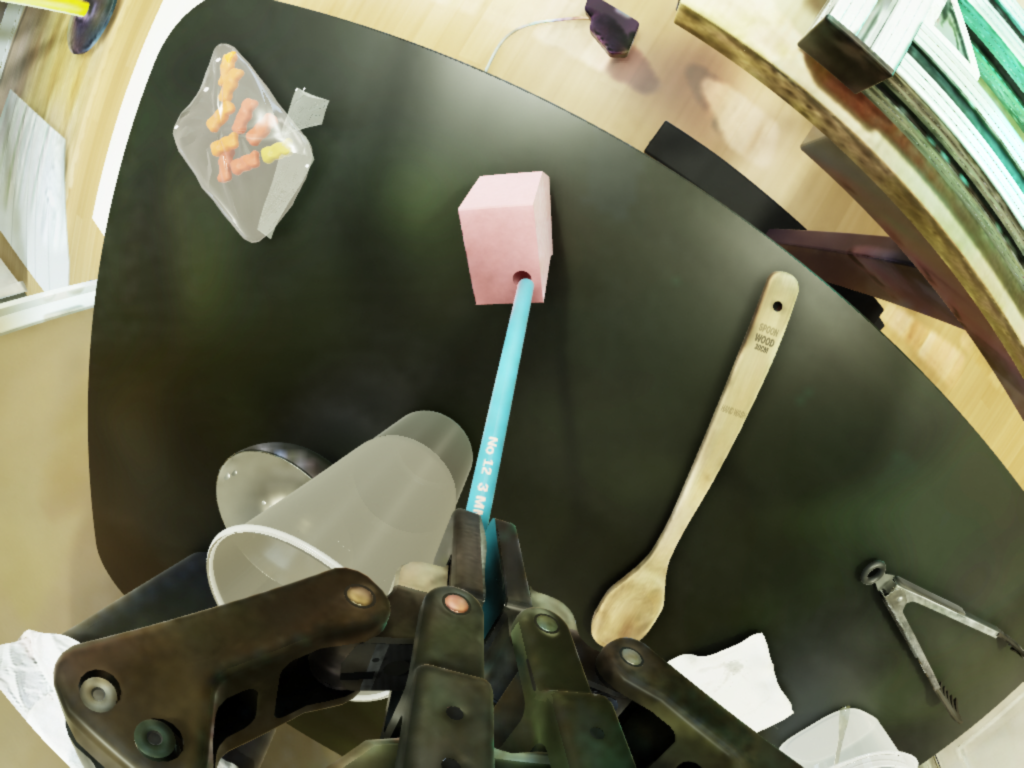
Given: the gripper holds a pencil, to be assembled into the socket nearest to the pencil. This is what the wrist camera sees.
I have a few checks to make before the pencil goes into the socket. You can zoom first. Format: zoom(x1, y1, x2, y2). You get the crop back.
zoom(480, 240, 580, 340)
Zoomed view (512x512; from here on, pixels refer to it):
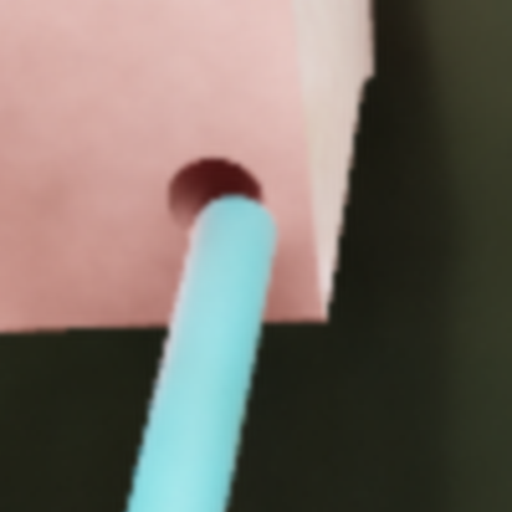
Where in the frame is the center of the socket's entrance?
(215, 200)
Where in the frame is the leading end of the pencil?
(237, 224)
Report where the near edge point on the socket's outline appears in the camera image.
(225, 159)
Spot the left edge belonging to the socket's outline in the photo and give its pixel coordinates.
(168, 189)
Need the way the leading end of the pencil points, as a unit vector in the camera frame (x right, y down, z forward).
[0.15, -0.73, 0.67]
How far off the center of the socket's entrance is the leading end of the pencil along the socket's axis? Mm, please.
4.3 mm
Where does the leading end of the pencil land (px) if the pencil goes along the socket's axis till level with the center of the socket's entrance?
(242, 201)
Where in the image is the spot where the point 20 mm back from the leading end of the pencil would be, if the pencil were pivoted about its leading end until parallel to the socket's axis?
(211, 343)
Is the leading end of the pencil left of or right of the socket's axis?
right
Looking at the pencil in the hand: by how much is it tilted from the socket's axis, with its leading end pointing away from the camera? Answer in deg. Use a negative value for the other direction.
-6.5
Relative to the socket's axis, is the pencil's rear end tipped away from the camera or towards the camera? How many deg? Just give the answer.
6.5° away
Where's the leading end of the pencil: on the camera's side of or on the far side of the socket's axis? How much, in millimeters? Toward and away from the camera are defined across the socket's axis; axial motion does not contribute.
0.5 mm to the camera's side
